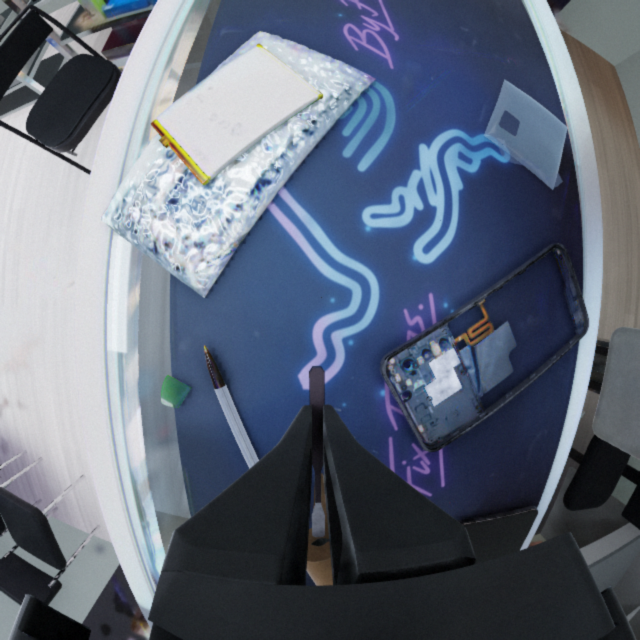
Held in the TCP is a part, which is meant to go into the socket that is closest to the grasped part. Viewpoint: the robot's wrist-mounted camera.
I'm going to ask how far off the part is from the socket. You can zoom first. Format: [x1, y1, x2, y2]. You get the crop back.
[260, 480, 360, 580]
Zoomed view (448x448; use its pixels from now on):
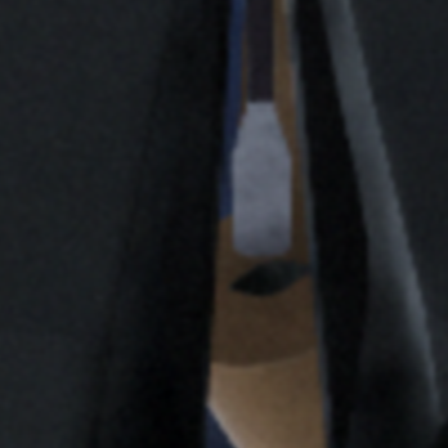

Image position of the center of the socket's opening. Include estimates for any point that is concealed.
(270, 277)

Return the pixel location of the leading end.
(262, 255)

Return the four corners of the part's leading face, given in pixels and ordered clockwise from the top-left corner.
(235, 254), (290, 253), (290, 256), (235, 257)

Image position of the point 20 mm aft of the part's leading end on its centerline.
(261, 133)

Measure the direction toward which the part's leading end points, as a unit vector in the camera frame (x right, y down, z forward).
[0.00, 0.98, 0.17]

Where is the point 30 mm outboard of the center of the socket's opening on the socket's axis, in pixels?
(171, 85)

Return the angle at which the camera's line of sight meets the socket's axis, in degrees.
47°

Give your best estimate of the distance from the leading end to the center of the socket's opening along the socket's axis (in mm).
2 mm

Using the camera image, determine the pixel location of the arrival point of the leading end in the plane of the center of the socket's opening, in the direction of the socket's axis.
(268, 265)

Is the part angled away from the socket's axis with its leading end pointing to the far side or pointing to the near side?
far side

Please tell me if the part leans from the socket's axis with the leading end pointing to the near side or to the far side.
far side

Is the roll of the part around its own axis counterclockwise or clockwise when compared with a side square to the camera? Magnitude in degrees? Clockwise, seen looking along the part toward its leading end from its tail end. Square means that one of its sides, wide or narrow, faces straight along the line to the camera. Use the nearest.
Unclear from this view: probably between 16° clockwise and 13° counterclockwise. I'd look again from closer, or from another side.

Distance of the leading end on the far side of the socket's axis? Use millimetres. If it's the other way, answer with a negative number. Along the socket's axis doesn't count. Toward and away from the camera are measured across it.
2

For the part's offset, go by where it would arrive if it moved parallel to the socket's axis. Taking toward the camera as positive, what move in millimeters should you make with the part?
2 mm

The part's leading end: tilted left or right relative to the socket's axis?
left

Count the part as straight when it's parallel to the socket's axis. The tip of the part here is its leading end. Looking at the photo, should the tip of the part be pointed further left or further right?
It should be pointed further right.
